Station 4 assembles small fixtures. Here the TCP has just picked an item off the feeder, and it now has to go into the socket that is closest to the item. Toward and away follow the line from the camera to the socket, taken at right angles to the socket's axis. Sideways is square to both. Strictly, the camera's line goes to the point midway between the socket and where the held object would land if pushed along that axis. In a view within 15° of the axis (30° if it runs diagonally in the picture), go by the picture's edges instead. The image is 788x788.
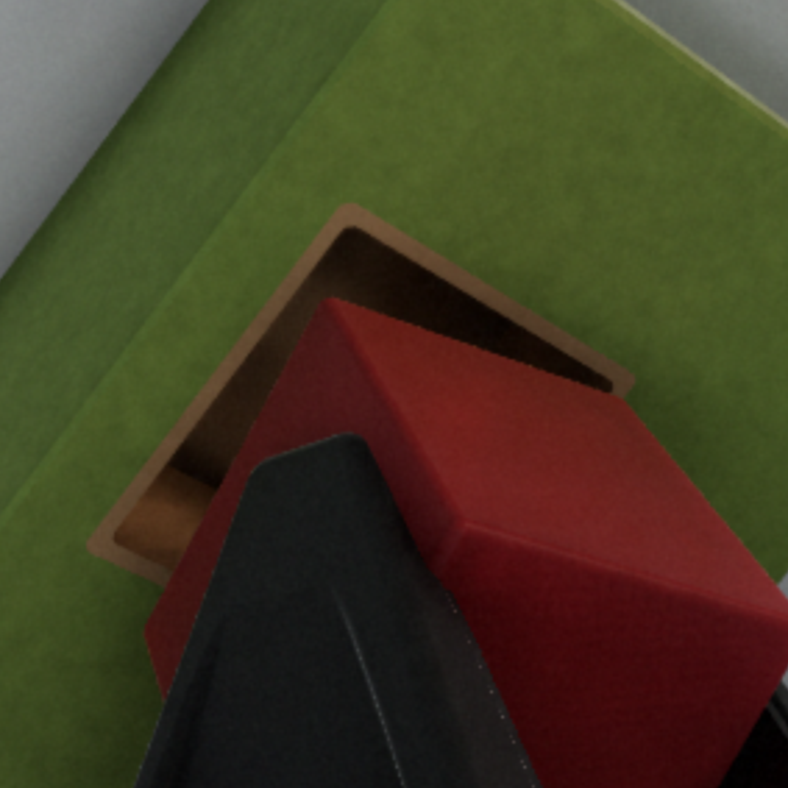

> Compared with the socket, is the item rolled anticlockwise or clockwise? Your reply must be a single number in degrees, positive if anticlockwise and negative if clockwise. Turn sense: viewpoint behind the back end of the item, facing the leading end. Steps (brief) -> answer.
Across its leading end, its midline runs from (300, 670) to (480, 345)
Matched to the socket, that would run from (274, 661) to (505, 356)
So it's rolled about 10° anticlockwise
So: 10

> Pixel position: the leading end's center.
(389, 509)

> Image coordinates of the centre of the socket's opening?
(372, 459)

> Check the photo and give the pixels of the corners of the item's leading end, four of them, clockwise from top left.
(321, 289), (626, 396), (450, 706), (137, 630)

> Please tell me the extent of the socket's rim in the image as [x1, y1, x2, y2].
[107, 221, 617, 675]

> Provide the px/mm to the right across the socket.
12.7

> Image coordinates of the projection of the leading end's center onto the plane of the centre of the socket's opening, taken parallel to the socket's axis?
(365, 462)
